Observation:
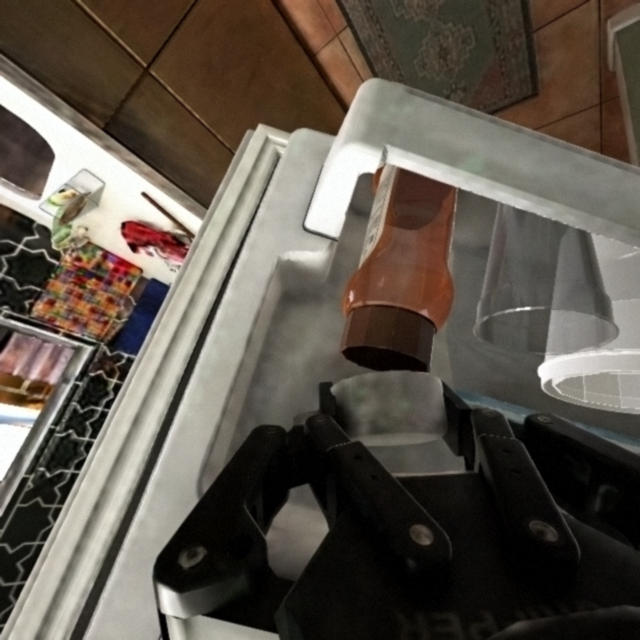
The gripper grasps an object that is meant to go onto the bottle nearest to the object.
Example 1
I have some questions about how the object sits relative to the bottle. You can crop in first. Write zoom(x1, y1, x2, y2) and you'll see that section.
zoom(300, 280, 500, 480)
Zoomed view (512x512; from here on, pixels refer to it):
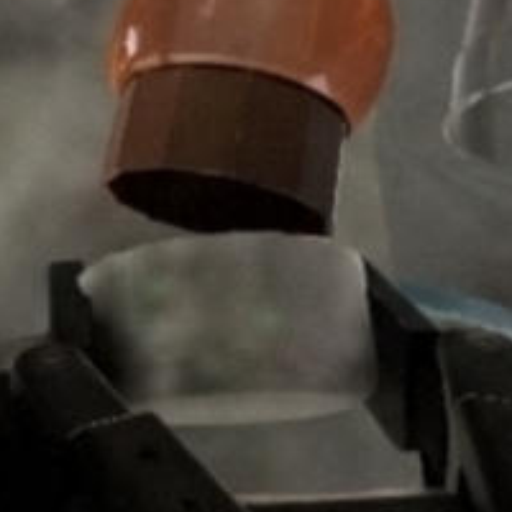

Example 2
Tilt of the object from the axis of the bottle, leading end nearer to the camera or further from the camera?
Further

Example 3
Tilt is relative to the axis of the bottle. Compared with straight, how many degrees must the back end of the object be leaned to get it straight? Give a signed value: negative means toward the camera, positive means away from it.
+6°

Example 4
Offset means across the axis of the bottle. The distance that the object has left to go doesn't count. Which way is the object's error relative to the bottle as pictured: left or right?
Right

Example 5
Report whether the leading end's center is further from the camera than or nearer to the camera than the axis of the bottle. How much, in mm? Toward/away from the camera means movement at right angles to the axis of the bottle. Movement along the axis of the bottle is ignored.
Nearer, 2.7 mm

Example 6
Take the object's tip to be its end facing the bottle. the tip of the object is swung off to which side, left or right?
left

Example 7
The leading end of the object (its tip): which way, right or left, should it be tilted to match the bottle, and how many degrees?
Right, 16°

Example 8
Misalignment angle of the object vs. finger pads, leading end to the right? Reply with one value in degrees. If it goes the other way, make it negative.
+1

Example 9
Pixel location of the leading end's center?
[215, 278]

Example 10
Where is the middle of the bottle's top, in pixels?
[212, 209]

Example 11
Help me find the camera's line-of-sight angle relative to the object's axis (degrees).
74°

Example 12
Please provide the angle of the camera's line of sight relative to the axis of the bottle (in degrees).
75°

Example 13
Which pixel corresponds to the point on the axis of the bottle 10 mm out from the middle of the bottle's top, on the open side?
[203, 256]

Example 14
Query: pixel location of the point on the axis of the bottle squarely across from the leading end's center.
[199, 277]

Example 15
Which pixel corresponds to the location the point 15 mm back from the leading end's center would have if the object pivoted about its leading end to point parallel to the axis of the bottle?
[201, 356]

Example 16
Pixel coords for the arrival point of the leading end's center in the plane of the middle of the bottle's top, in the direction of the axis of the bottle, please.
[227, 208]

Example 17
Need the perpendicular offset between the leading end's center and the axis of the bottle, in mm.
4.0 mm
